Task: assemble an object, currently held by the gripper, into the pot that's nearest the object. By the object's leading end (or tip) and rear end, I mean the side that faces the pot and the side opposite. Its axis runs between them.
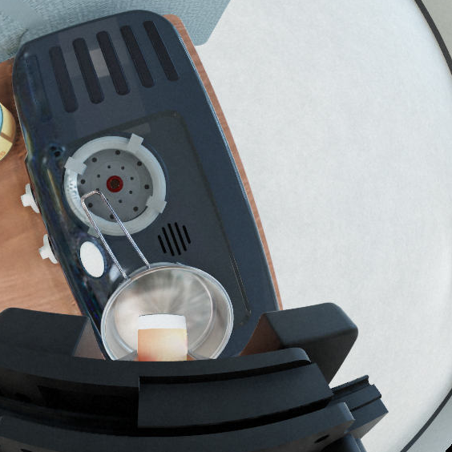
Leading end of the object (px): (160, 348)
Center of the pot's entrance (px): (170, 330)
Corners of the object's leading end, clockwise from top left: (137, 312), (184, 312), (180, 376), (140, 377)
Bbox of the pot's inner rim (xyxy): [105, 269, 229, 380]
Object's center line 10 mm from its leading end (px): (161, 359)
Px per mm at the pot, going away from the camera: 1.2
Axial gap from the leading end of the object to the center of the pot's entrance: 24.3 mm
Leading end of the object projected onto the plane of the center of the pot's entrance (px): (155, 332)
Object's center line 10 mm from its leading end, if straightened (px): (163, 356)
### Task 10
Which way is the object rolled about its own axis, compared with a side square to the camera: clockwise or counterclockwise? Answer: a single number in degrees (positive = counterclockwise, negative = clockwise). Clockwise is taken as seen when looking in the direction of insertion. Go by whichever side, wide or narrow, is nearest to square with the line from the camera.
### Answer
-2
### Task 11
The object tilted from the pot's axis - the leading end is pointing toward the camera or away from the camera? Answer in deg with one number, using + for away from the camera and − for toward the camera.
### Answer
-9
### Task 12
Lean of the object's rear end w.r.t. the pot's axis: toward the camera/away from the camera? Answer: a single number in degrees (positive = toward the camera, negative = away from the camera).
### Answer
-9
